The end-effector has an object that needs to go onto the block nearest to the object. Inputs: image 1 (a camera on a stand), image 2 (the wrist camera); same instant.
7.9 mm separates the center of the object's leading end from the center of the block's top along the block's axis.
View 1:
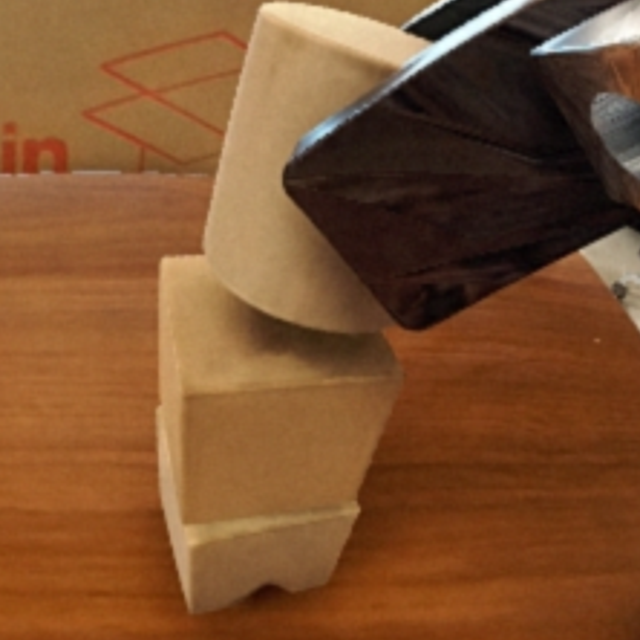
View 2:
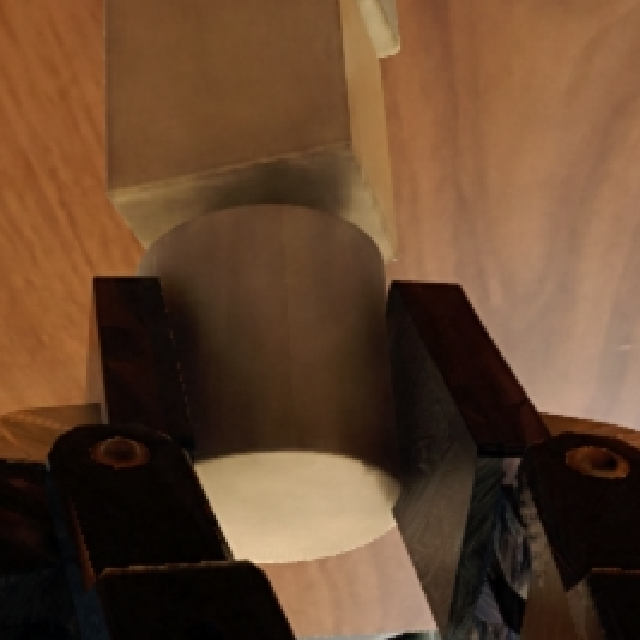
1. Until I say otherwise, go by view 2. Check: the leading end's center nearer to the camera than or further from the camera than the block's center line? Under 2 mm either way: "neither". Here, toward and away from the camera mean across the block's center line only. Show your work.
View 2: leading end at [258, 274], block at [257, 230]
View 1: leading end at [312, 262], block at [274, 308]
Let g be the gap along the axis, d the offset away from view 2's camera, and s the offset to the right in view 2
s ≈ -0.3 mm
In view 2 it looks 5.1 mm out along the axis: 0.87 g + 0.49 d = 5.1
In view 1 it looks 3.8 mm across the axis (right is positive): -0.99 d + 0.1 s = 3.8
Solving: g = 8.0 mm, d = -3.9 mm
=> nearer

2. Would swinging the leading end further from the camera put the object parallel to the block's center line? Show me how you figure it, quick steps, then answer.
If it were straight, the object would be seen about 62° from end-on
It's seen about 57° from end-on
Its back end leans 62 - 57 = 5° nearer to the camera, so its leading end points further from the camera
=> no

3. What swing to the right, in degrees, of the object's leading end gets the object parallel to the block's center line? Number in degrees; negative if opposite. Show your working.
Leading end at [258, 274]
30 mm back along its center line: [273, 510]
If it were straight, that would be at [273, 520]
The difference has a component of 0.2 px to the right
At about 9.48 px/mm, that's 0.2 / 9.48 = 0.0 mm
Its back end leans asin(0.0 / 30) = 0° that way
=> 0
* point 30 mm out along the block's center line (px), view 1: [316, 96]
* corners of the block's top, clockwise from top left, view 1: [158, 254], [342, 251], [410, 375], [179, 394]
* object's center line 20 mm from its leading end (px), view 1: [363, 122]
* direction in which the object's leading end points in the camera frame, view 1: [-0.31, 0.63, 0.71]
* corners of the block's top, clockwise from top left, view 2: [102, 195], [352, 143], [402, 262], [179, 302]
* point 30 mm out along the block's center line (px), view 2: [272, 464]
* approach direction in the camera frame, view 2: [0.01, -0.91, 0.41]
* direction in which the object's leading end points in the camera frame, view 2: [0.03, -0.87, 0.50]
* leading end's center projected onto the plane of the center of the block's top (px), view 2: [254, 214]
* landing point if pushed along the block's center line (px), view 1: [301, 310]

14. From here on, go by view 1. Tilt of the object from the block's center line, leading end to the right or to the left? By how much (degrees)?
6 degrees left
